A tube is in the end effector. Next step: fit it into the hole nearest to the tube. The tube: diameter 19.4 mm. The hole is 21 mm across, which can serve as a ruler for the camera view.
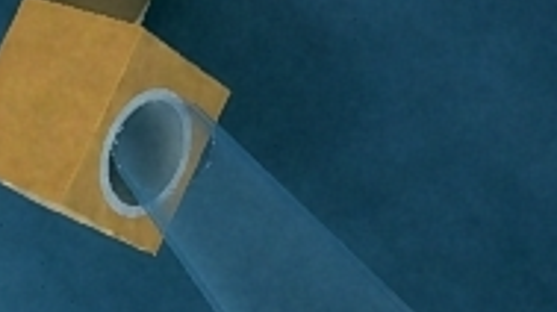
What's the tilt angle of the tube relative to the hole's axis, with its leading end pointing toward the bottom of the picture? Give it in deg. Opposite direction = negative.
-11

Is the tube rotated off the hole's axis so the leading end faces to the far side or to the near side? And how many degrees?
Far side, 33 degrees

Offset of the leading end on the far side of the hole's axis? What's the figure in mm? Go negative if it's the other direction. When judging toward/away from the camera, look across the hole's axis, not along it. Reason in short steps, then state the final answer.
Leading end at (164, 145), hole at (147, 153)
Gap along the axis ≈ 5.8 mm
Pushed straight in, it lands at (140, 137)
Its miss has a component of 11.9 px to the near side
Scale that way ≈ 3.36 px/mm
Offset = 11.9 / 3.36 = 3.5 mm
Answer: -3.5

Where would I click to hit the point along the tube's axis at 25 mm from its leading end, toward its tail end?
(202, 190)

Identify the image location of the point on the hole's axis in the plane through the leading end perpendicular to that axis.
(170, 162)

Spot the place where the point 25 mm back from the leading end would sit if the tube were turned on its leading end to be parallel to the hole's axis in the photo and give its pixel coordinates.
(277, 186)
